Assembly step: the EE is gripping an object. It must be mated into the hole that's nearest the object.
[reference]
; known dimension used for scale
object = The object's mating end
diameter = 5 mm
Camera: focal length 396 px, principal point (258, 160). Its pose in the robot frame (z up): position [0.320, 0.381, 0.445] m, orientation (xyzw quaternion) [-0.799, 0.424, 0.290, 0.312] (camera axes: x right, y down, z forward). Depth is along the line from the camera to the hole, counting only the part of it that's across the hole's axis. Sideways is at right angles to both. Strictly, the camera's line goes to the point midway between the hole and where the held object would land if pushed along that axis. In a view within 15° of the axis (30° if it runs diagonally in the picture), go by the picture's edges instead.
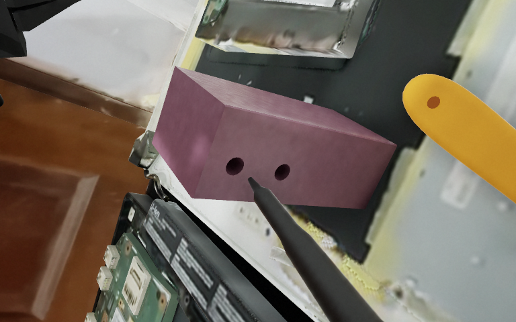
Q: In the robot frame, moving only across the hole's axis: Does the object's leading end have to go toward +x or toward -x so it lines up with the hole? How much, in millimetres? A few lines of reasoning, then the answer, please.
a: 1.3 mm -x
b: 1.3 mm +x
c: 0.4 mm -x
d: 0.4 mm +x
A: Move to the right ≈ -0.4 mm, along [0.93, 0.00, -0.37]
Move further from the camera ≈ 2.6 mm, along [-0.37, 0.00, -0.93]
x: -0.4 × 0.93 + 2.6 × -0.37 = -1.3 mm
Answer: a
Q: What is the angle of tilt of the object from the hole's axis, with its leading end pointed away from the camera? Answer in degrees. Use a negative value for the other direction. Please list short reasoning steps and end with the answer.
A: If it were straight, the object would be seen about 43° from end-on
It's seen about 47° from end-on
Its rear end leans 47 - 43 = 4° further from the camera, so its leading end points nearer to the camera
Answer: -4
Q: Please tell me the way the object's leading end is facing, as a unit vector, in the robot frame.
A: [0.13, 0.99, 0.02]
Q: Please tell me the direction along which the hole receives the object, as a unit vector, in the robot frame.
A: [0.00, 1.00, 0.00]
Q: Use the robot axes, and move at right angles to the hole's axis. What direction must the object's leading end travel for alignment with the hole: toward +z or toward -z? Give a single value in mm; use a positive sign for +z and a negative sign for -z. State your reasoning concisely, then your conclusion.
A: Move to the right ≈ -0.4 mm, along [0.93, 0.00, -0.37]
Move further from the camera ≈ 2.6 mm, along [-0.37, 0.00, -0.93]
z: -0.4 × -0.37 + 2.6 × -0.93 = -2.3 mm
Answer: -2.3
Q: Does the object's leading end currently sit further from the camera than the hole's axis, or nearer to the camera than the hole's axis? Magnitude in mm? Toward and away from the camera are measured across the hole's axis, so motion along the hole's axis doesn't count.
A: 2.6 mm nearer
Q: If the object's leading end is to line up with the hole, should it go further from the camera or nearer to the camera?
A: further
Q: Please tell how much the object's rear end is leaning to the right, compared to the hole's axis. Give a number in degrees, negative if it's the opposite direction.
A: -6
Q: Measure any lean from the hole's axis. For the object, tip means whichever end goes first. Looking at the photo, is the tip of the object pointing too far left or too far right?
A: It's pointing too far right.
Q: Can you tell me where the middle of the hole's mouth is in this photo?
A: (234, 166)
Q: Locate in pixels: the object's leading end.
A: (250, 179)
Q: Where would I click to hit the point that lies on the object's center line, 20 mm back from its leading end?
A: (289, 232)
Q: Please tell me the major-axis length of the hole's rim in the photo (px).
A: 20
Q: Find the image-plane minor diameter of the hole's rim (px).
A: 15
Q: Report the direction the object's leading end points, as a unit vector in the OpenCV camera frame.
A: [-0.45, -0.56, 0.70]
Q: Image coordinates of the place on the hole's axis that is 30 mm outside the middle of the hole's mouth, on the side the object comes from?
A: (295, 227)
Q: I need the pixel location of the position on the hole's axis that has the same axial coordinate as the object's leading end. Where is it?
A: (254, 185)
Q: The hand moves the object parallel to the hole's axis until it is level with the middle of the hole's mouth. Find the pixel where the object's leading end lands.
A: (230, 160)
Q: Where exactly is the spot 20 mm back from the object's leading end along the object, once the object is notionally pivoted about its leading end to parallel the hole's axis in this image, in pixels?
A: (294, 223)
